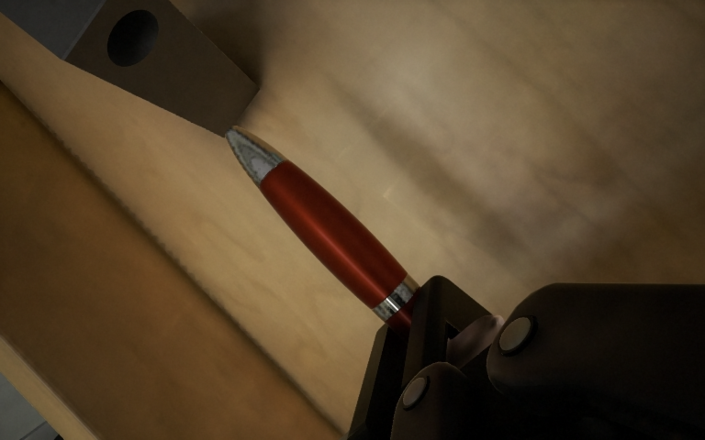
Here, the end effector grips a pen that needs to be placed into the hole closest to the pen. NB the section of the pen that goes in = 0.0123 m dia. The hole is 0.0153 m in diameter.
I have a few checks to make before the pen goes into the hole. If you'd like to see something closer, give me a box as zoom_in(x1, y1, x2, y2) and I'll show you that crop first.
zoom_in(0, 0, 440, 440)
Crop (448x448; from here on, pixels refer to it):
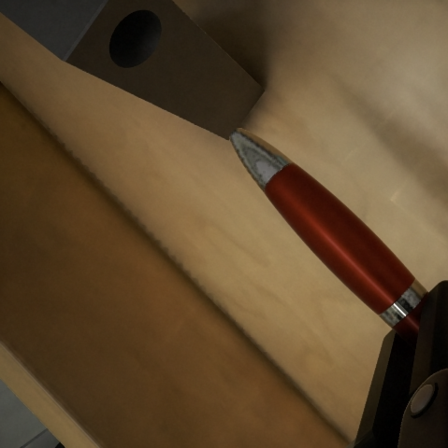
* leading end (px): x=234, y=132
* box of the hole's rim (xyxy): [109, 9, 161, 67]
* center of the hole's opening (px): x=136, y=39
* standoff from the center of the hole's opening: 3.29 cm
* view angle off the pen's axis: 67.7°
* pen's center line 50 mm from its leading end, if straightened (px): x=406, y=265
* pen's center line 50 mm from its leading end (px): x=386, y=288
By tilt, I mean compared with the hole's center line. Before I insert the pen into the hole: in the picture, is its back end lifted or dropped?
Dropped
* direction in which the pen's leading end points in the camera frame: [-0.70, -0.71, 0.08]
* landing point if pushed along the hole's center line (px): x=128, y=51
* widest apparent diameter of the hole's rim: 64 px
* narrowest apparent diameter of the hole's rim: 45 px
